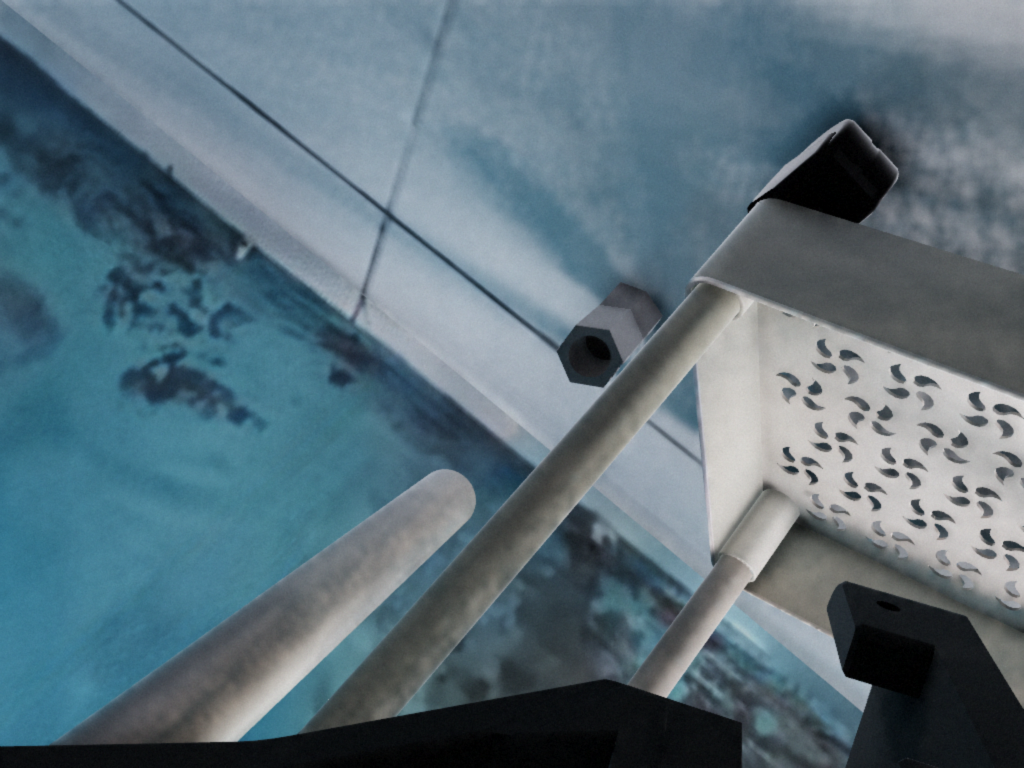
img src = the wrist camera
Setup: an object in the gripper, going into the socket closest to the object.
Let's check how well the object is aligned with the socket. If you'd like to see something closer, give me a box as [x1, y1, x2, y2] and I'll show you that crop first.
[230, 280, 610, 660]
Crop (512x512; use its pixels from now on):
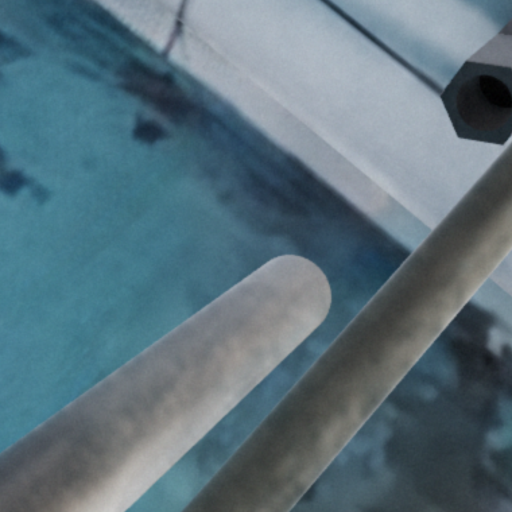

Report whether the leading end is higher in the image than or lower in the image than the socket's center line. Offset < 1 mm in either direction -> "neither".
neither

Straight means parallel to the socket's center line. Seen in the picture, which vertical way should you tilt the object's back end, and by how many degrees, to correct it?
Down, 7°

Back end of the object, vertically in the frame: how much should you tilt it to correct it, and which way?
7°, down

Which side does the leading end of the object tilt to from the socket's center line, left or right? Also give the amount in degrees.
left, 3°

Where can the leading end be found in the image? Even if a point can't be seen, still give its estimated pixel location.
(292, 294)

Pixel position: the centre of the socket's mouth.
(484, 103)

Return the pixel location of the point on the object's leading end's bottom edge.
(291, 333)

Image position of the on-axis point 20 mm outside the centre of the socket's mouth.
(469, 118)

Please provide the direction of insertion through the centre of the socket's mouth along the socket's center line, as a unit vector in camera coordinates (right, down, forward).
[0.28, -0.24, 0.93]

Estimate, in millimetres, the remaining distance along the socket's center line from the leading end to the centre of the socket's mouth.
168.5 mm

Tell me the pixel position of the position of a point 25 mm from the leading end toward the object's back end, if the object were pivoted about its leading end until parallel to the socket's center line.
(244, 342)

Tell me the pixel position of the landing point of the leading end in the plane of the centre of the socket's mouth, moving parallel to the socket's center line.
(483, 102)
